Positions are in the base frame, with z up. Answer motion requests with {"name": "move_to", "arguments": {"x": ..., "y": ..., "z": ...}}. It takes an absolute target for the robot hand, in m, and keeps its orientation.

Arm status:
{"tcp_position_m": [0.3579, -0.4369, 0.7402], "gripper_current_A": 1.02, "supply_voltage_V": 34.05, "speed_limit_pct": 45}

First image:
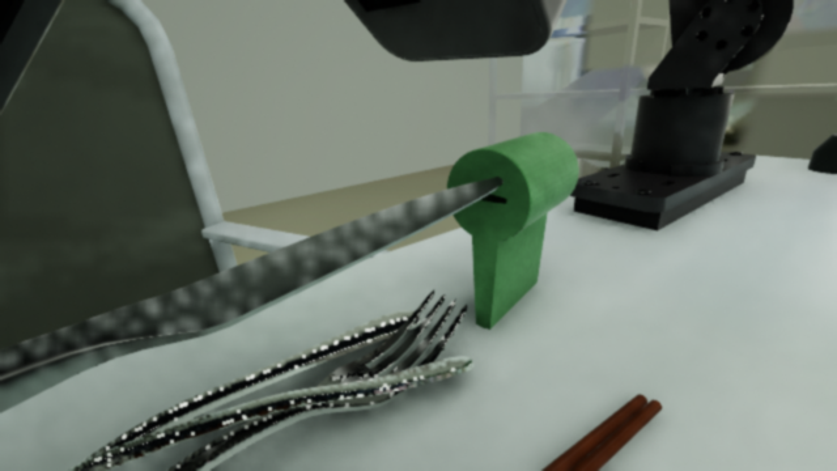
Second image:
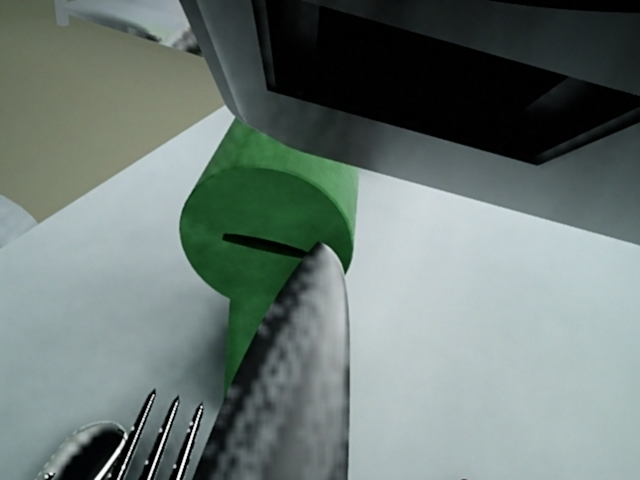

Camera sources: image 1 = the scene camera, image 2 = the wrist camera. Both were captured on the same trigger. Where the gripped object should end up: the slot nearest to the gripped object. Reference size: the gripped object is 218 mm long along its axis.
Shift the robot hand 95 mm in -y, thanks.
{"name": "move_to", "arguments": {"x": 0.3579, "y": -0.5319, "z": 0.7402}}
